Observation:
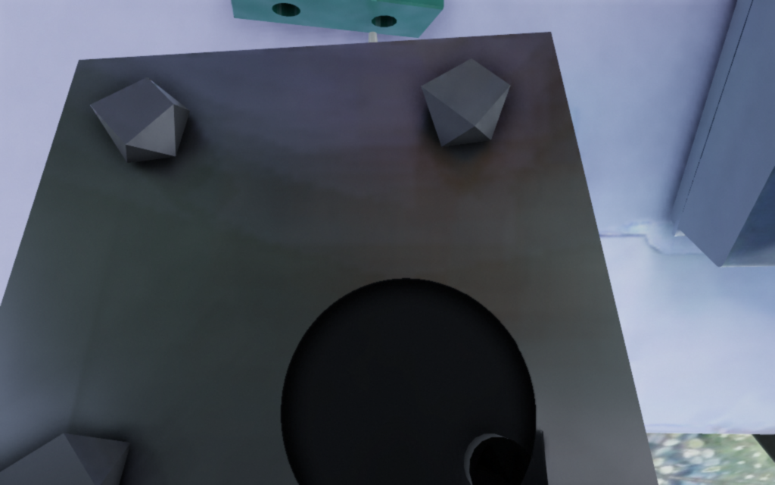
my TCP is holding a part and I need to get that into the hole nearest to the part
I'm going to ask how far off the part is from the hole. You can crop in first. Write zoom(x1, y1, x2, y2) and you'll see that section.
zoom(310, 0, 410, 100)
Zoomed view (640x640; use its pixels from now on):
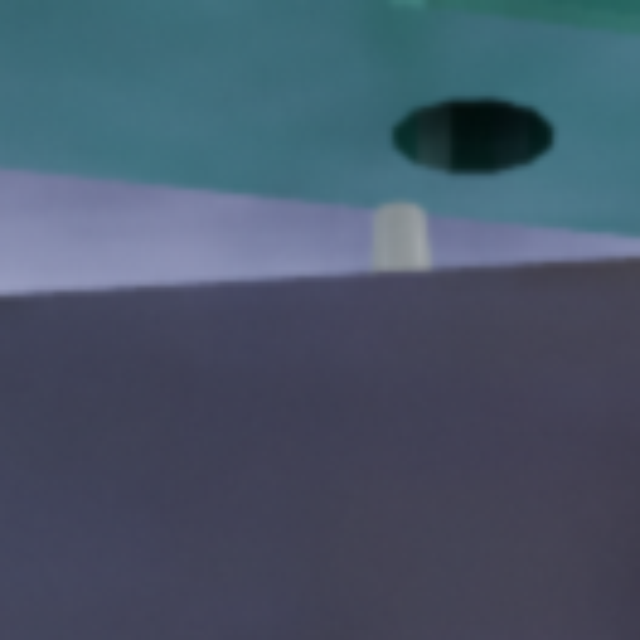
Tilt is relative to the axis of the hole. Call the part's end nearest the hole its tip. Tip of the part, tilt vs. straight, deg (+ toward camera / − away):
-6°
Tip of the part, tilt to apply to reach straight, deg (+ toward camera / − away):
6°
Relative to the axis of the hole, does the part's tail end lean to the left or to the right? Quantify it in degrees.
2° right
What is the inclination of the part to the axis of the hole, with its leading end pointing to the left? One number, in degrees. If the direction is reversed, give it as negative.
+2
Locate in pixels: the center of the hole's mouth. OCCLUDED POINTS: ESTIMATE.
(473, 137)
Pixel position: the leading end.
(399, 215)
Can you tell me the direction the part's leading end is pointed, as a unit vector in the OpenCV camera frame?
[-0.04, -1.00, 0.02]
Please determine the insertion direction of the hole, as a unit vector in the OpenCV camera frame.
[-0.01, -1.00, -0.08]
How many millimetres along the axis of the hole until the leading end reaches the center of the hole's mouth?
3.0 mm
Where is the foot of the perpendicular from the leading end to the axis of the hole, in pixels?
(474, 214)
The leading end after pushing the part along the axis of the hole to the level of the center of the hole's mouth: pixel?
(398, 137)
